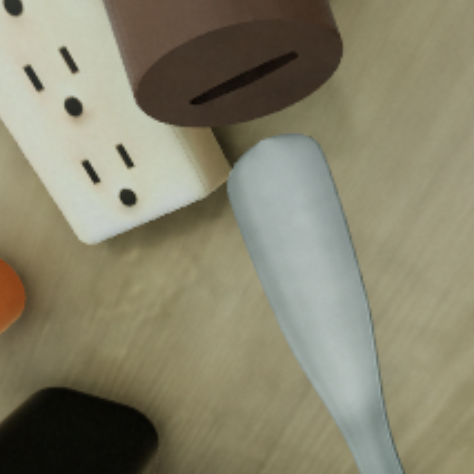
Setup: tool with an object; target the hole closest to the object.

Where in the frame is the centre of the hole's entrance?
[243, 79]
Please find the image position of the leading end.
[264, 140]
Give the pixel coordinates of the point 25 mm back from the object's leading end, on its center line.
[304, 254]
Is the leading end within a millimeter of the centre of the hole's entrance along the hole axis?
no
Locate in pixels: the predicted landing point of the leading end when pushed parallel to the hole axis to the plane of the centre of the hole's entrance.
[240, 71]
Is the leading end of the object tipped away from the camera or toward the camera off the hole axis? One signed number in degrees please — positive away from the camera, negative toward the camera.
2
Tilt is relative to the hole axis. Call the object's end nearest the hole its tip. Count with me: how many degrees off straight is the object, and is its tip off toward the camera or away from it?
2 degrees, away from the camera.
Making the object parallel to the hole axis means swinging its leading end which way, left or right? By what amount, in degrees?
1° right
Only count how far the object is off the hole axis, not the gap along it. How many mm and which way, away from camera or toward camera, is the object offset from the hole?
4 mm toward the camera.
